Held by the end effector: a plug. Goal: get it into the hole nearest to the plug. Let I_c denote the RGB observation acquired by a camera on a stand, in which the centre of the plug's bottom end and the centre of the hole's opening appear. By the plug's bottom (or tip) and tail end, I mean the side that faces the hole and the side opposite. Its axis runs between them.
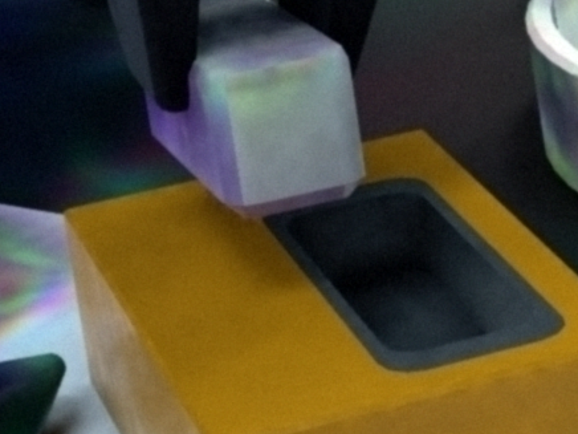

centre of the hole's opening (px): [404, 266]
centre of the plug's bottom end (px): [256, 169]
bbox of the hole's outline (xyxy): [278, 187, 545, 357]
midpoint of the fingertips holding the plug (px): [241, 83]
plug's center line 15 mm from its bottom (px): [235, 34]
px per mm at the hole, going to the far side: 4.0
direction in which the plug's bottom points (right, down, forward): [0.12, 0.96, 0.26]
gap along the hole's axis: 8.3 mm
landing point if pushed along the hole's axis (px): [266, 241]
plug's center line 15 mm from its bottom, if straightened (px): [238, 37]
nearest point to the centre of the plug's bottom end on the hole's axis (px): [396, 193]
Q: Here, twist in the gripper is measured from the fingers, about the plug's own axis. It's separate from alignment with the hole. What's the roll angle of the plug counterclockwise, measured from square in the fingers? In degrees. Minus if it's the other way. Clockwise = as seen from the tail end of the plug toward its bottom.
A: -1
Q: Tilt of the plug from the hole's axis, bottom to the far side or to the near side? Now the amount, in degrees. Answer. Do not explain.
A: near side, 6°
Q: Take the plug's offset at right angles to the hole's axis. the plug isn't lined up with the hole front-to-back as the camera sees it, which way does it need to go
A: forward, toward the camera
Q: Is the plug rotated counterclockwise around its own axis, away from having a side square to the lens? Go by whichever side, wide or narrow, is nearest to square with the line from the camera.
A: yes
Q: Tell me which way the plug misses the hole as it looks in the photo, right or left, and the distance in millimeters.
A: Left, 14.2 millimeters
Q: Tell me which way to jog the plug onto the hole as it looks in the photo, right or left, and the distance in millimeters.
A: Right, 14.2 millimeters
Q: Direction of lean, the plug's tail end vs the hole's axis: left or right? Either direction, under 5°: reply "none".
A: none
